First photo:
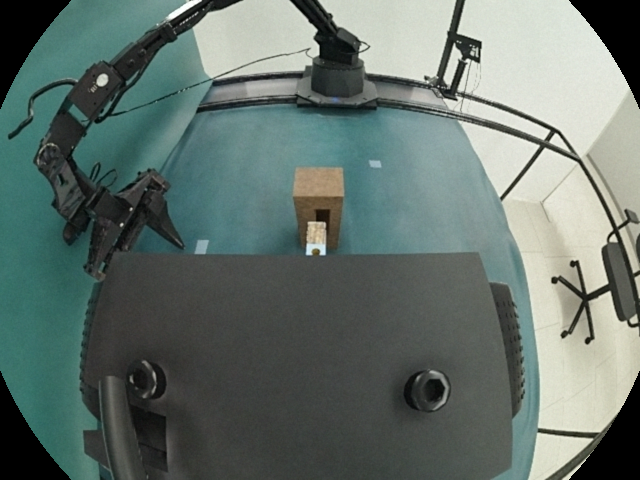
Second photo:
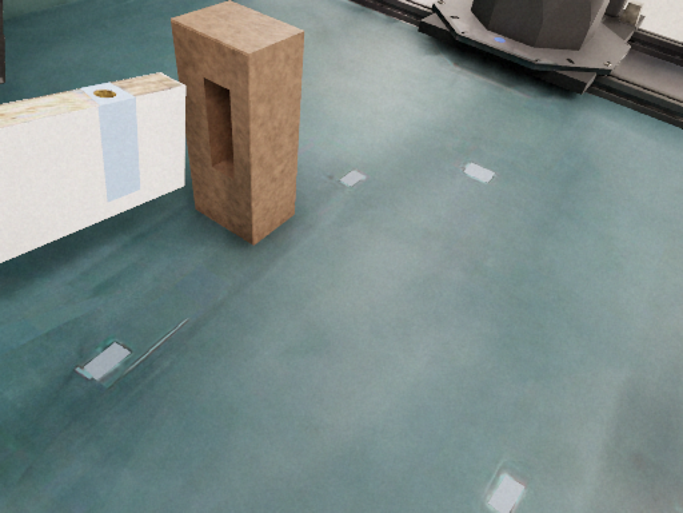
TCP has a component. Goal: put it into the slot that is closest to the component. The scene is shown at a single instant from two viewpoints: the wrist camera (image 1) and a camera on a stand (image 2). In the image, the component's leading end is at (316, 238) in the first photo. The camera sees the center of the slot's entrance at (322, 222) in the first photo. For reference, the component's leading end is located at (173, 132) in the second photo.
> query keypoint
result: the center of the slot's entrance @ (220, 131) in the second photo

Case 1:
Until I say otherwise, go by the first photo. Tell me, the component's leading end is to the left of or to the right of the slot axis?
left

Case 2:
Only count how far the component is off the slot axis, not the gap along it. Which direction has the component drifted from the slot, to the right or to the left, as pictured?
It has drifted to the left.

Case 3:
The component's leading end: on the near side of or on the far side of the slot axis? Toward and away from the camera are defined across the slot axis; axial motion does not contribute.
near side

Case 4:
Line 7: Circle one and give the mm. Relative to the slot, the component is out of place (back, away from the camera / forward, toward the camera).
Forward, toward the camera, 8.4 mm

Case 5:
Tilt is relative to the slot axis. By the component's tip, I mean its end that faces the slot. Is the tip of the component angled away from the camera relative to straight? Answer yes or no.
yes

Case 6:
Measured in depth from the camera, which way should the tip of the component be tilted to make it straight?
Toward the camera
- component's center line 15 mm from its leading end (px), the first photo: (316, 250)
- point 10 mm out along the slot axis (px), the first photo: (322, 230)
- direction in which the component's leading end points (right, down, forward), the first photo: [0.02, -0.80, 0.60]
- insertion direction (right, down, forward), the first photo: [0.02, -0.88, 0.47]
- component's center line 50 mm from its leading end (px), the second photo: (75, 162)
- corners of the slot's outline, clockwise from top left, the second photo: (203, 77), (229, 90), (234, 180), (211, 167)
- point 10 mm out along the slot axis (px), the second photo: (205, 139)
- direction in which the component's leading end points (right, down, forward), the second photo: [0.55, -0.43, 0.72]
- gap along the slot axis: 2.52 cm
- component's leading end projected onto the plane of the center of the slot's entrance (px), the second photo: (211, 113)
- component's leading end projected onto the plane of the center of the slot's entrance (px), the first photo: (317, 218)
